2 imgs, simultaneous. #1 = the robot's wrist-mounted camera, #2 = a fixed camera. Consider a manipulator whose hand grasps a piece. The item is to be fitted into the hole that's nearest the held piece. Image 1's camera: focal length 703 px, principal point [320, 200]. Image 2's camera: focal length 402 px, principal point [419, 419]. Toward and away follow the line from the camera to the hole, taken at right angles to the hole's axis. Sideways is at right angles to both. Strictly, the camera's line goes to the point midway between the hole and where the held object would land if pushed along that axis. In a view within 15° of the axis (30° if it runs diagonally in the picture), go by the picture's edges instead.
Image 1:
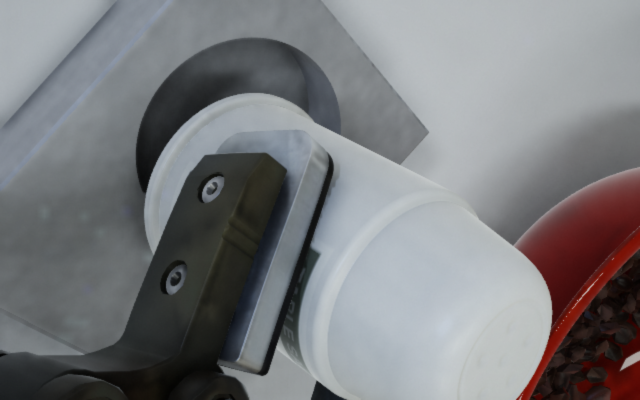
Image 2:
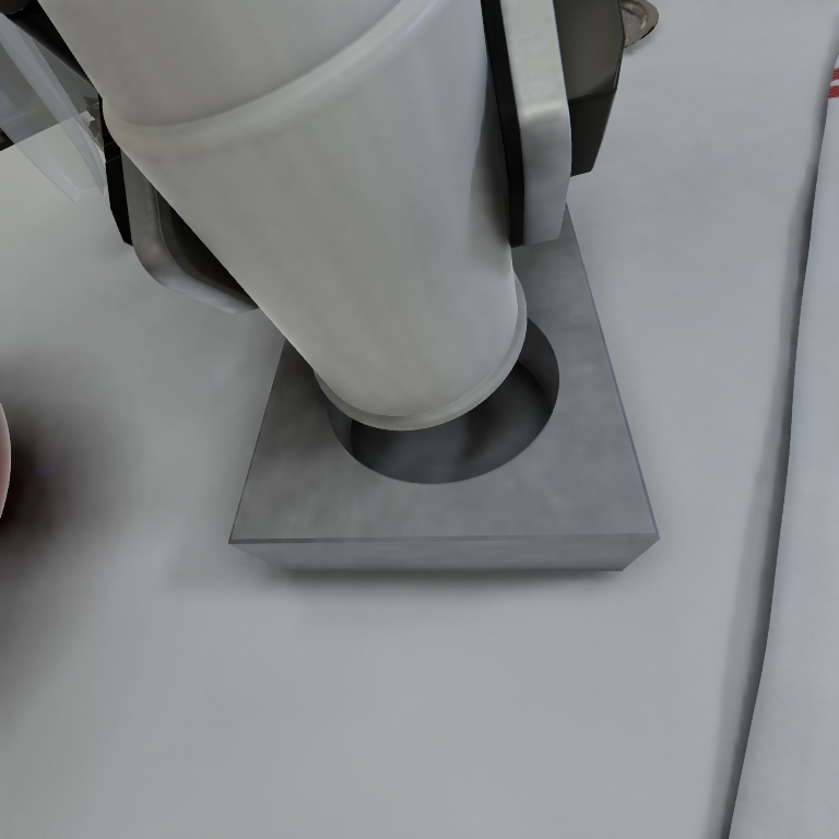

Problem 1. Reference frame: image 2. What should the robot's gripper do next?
Swing the piece's tail end 7° to the right and 7° away from the viewer, pivoting on its leading end. Shift the piece 2 mm to the right and 9 mm toward the viewer. Then guide it straight in.
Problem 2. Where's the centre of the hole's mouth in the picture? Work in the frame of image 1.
[245, 147]
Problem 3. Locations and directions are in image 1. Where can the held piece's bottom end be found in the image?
[240, 195]
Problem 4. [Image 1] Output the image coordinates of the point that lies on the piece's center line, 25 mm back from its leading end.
[310, 239]
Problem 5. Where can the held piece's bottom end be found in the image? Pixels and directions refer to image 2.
[414, 329]
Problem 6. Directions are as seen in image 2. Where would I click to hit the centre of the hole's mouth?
[437, 375]
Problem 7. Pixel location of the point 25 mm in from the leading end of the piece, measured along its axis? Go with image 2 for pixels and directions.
[369, 236]
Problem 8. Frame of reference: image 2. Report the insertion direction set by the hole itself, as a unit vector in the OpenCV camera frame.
[0.17, 0.52, 0.83]
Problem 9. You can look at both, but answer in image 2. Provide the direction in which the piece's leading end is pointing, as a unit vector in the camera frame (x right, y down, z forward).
[0.27, 0.38, 0.89]
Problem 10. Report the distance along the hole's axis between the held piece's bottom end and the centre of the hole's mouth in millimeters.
5 mm
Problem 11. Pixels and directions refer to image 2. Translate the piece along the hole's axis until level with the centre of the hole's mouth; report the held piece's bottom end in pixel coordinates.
[419, 346]
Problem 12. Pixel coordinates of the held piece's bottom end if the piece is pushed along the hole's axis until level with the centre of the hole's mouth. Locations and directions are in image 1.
[232, 185]
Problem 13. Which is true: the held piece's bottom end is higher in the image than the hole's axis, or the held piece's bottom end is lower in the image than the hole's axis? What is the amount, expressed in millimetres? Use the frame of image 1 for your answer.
8 mm lower
